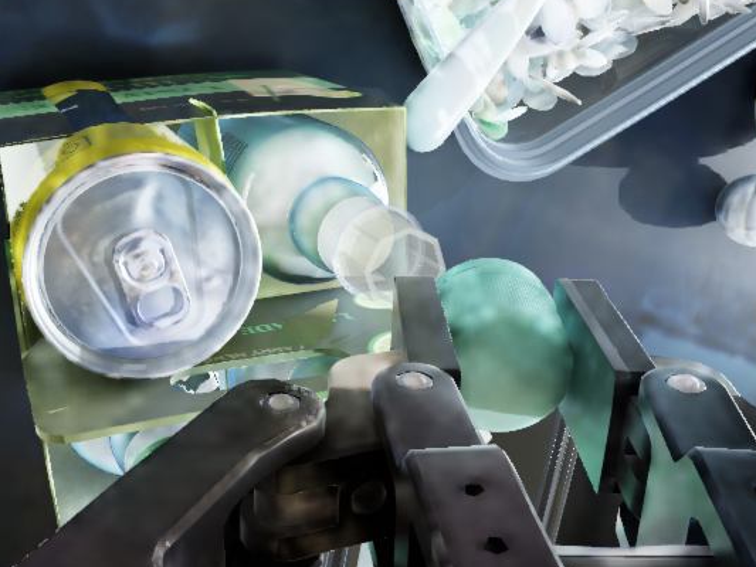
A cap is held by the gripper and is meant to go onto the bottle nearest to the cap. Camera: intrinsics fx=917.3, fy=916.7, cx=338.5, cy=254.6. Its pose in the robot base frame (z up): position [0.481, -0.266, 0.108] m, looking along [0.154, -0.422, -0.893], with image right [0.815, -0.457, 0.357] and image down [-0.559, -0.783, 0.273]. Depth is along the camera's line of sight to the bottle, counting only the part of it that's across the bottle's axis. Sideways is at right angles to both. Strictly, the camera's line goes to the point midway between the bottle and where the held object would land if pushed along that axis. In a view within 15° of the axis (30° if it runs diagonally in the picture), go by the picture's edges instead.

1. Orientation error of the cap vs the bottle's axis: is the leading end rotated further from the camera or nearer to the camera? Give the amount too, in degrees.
further, 12°
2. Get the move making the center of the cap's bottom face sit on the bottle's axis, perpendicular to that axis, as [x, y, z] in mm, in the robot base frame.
[-0.3, -2.9, 0.0]
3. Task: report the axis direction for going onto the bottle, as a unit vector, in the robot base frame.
[0.00, 0.00, -1.00]
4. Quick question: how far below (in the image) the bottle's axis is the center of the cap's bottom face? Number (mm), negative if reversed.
-1.4
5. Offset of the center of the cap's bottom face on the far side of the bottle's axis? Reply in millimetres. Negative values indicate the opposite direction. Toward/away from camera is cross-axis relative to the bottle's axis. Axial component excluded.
-2.6
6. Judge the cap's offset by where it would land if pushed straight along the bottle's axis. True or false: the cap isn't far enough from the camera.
True
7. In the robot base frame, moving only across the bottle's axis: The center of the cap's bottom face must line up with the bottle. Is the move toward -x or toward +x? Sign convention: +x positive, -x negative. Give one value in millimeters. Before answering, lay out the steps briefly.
Move toward the bottom of the picture ≈ 1.4 mm, along [-0.91, -0.41, 0.00]
Move further from the camera ≈ 2.6 mm, along [0.41, -0.91, 0.00]
x: 1.4 × -0.91 + 2.6 × 0.41 = -0.2 mm
Final answer: -0.2
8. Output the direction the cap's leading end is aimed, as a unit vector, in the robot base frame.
[0.37, -0.05, -0.93]
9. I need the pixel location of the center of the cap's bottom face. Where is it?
[484, 315]
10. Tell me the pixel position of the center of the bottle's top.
[405, 270]
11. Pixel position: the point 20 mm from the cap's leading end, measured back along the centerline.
[502, 372]
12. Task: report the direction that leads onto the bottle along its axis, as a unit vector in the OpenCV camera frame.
[-0.36, -0.27, 0.89]
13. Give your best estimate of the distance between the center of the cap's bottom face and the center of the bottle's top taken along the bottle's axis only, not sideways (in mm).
38.4 mm
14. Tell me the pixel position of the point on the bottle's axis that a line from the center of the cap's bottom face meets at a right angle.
[489, 328]
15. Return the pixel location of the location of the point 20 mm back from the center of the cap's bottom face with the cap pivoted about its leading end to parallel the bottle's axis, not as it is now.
[542, 354]
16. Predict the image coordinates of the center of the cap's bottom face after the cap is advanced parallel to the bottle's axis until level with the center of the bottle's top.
[401, 260]
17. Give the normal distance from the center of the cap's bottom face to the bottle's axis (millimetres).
2.9 mm
